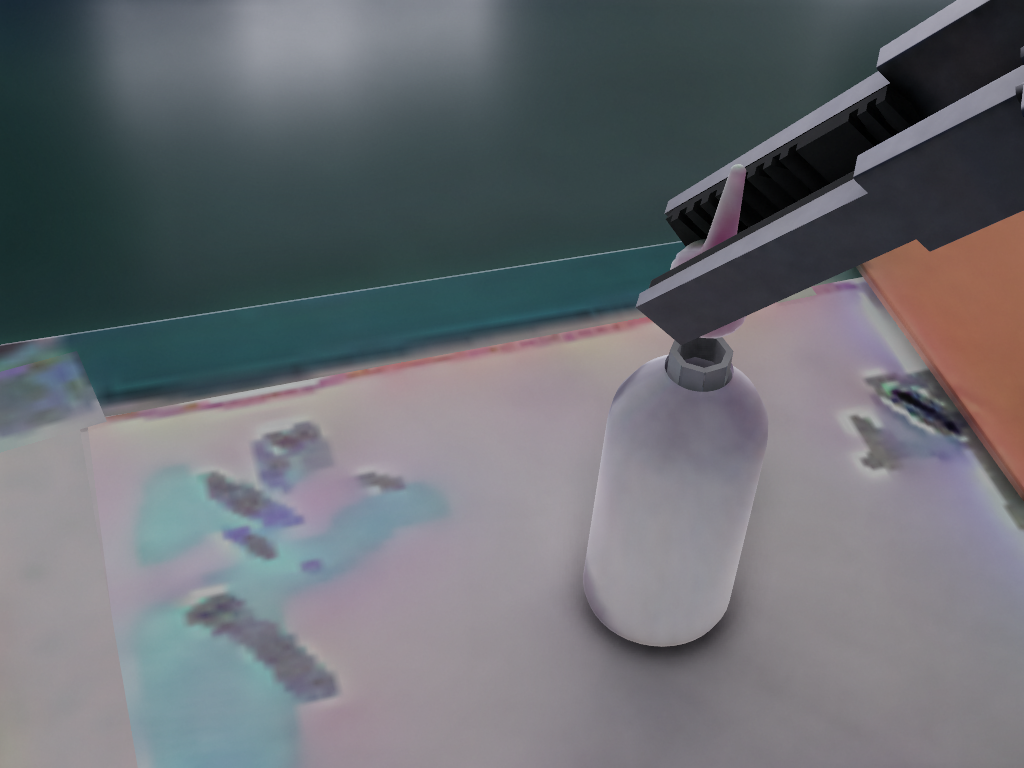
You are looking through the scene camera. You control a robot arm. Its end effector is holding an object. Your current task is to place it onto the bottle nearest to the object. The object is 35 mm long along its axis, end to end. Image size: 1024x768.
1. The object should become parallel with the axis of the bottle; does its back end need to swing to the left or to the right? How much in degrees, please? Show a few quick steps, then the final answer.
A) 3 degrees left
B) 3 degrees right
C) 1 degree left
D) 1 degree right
Leading end at [704, 310]
30 mm back along its center line: [732, 190]
If it were straight, that would be at [724, 186]
The difference has a component of 9.3 px to the right
At about 5.5 px/mm, that's 9.3 / 5.5 = 1.7 mm
Its back end leans asin(1.7 / 30) = 3° that way, so its leading end points to the left
So: A
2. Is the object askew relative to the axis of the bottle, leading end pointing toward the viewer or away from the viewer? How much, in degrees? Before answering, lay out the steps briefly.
Leading end at [704, 310]
30 mm back along its center line: [732, 190]
If it were straight, that would be at [724, 186]
The difference has a component of 2.2 px toward the viewer
At about 3.23 px/mm, that's 2.2 / 3.23 = 0.7 mm
Its back end leans asin(0.7 / 30) = 1° that way, so its leading end points away from the viewer
So: 1 degree away
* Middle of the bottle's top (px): [701, 351]
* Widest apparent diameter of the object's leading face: 85 px
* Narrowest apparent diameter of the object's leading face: 56 px
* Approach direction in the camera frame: [-0.04, 0.72, 0.69]
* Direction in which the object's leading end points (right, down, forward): [-0.09, 0.70, 0.71]
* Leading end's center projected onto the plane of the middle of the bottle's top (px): [698, 347]
